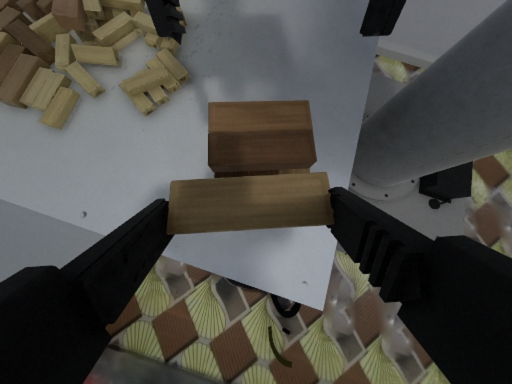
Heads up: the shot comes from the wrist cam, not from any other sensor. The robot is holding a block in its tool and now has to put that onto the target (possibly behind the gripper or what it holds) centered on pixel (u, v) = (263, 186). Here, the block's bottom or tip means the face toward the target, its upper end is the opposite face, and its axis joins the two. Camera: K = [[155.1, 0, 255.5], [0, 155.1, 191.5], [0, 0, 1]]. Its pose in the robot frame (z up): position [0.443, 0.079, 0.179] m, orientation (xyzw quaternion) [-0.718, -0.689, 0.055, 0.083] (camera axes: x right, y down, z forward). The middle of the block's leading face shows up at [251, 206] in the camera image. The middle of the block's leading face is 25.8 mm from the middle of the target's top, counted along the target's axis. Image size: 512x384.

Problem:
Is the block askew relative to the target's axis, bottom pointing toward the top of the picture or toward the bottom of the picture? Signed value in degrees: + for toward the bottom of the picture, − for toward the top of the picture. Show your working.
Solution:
Bottom at [251, 206]
10 mm back along its center line: [251, 202]
If it were straight, that would be at [251, 204]
The difference has a component of 1.5 px toward the top of the picture
At about 2.36 px/mm, that's 1.5 / 2.36 = 0.6 mm
Its upper end leans asin(0.6 / 10) = 3° that way, so its bottom points toward the bottom of the picture
=> 3
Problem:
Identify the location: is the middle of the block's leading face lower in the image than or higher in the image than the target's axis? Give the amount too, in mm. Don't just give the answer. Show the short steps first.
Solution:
Bottom at [251, 206], target at [263, 186]
Gap along the axis ≈ 25.8 mm
Pushed straight on, it lands at [251, 210]
Its miss has a component of 24.4 px toward the bottom of the picture
Scale that way ≈ 1.5 px/mm
Offset = 24.4 / 1.5 = 16.3 mm
=> lower, 16.3 mm
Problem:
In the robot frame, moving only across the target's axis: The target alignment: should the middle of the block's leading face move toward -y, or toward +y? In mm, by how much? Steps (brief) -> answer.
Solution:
Move to the right ≈ 8.1 mm, along [0.05, 1.00, 0.00]
Move toward the bottom of the picture ≈ -16.3 mm, along [1.00, -0.05, 0.00]
y: 8.1 × 1.0 + -16.3 × -0.05 = 8.9 mm
=> +y, 8.9 mm
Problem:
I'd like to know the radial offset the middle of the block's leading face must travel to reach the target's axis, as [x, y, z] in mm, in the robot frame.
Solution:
[-15.9, 8.9, 0.0]
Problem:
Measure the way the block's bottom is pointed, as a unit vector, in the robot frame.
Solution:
[0.06, 0.03, -1.00]
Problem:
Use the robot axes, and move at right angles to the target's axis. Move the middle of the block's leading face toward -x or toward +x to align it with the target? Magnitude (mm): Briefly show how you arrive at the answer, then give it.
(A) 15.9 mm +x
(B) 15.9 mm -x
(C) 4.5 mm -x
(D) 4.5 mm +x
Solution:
Move to the right ≈ 8.1 mm, along [0.05, 1.00, 0.00]
Move toward the bottom of the picture ≈ -16.3 mm, along [1.00, -0.05, 0.00]
x: 8.1 × 0.05 + -16.3 × 1.0 = -15.9 mm
=> B
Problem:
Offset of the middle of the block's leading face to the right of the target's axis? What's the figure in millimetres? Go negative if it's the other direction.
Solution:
-8.1
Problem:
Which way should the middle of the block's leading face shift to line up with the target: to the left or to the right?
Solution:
right
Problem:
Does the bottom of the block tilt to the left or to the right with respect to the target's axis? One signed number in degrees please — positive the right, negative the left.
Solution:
2
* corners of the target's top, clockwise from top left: [246, 170], [278, 169], [281, 202], [247, 204]
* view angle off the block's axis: 10 deg
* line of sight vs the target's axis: 14 deg
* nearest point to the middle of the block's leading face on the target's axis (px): [267, 174]
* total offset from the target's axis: 18.2 mm
